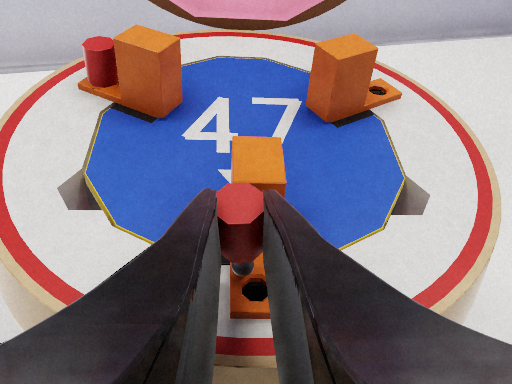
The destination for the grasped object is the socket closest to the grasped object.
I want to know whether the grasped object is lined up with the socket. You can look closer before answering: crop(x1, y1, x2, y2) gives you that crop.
crop(170, 180, 320, 330)
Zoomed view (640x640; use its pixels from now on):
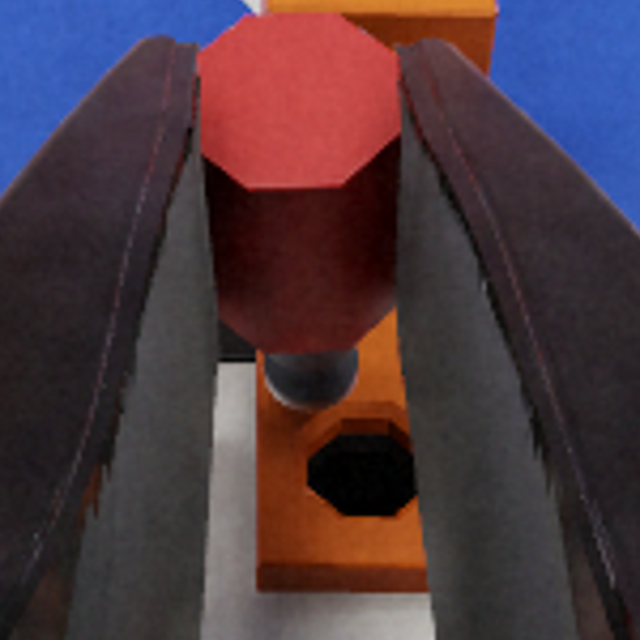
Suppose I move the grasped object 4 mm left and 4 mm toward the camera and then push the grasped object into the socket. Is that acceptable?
Not yet. That move goes the wrong way. Tilt the grasped object's upper end 4 degrees right and 9 degrees away from the camera, pivoting on its bottom. Move the grasped object 4 mm right and 4 mm toward the camera. Then slide it straight in.
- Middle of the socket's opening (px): (365, 459)
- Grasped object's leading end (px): (313, 397)
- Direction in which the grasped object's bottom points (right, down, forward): [0.02, 0.63, 0.77]
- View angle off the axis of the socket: 37 degrees
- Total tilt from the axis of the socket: 10 degrees
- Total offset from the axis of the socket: 5 mm
